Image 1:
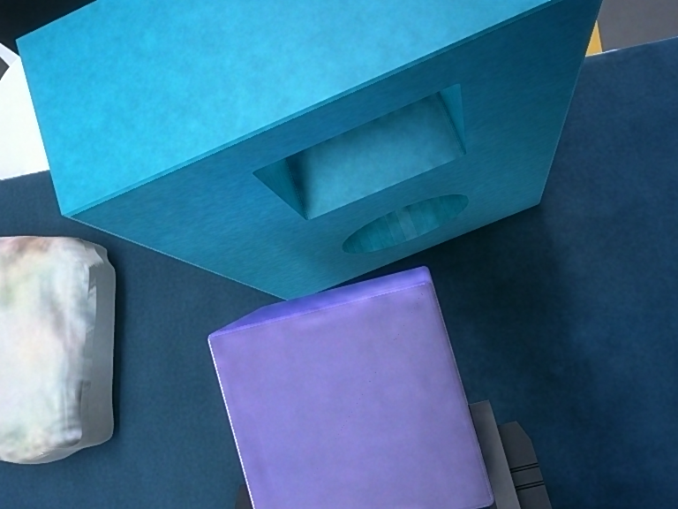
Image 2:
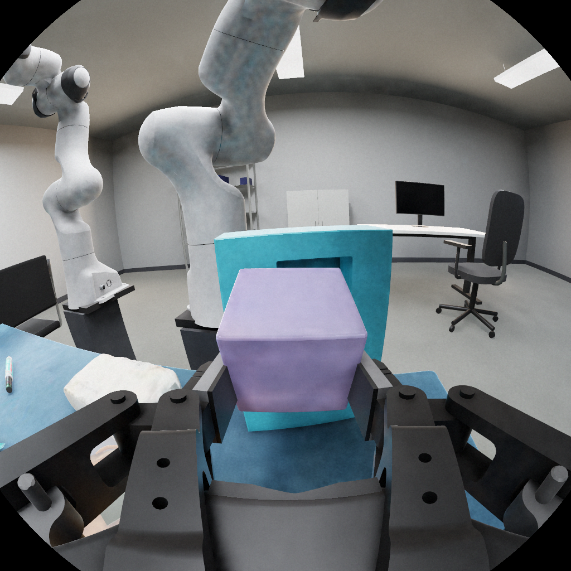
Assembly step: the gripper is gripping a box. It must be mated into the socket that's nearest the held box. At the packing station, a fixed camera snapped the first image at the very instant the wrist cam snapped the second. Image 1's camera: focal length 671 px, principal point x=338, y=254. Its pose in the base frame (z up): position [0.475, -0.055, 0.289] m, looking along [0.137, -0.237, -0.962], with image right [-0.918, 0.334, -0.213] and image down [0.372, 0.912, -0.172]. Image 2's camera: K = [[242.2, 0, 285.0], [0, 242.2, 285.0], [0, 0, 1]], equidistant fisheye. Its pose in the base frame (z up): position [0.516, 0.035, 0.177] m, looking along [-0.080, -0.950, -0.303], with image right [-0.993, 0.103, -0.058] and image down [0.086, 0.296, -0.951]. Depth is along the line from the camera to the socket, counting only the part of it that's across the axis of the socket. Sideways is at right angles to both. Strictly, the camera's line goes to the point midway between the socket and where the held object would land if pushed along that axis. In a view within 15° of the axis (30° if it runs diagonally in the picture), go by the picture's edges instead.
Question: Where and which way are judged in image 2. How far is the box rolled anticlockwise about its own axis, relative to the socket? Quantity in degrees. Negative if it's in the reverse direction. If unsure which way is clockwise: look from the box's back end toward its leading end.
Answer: -1
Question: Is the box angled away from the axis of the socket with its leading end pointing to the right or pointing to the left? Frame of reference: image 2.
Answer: right
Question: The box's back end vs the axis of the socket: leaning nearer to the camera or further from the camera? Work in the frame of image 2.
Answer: further
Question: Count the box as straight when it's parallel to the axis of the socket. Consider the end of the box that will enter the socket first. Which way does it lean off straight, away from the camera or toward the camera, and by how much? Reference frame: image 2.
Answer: Toward the camera, 10°
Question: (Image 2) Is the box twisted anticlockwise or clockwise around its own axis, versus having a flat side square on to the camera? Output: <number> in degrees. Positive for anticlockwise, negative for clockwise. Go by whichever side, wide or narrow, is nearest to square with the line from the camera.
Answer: 0
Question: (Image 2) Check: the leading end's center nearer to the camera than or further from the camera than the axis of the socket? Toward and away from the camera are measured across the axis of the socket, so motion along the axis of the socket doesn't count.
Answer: nearer
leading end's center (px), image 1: x=330, y=294
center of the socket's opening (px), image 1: x=371, y=162
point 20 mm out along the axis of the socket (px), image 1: x=398, y=230
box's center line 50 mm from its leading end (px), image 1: x=382, y=485
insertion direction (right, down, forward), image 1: [-0.33, -0.91, 0.24]
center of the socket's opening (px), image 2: x=316, y=295
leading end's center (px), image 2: x=290, y=307
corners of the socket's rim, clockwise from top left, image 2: x=276, y=261, x=352, y=256, x=350, y=324, x=281, y=331
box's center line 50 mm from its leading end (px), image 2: x=291, y=382
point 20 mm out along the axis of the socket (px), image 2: x=323, y=306
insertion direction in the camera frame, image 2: [-0.10, -0.30, 0.95]
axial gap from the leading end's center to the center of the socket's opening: 29.9 mm
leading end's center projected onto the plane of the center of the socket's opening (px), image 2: x=284, y=290
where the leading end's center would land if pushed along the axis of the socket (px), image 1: x=292, y=188
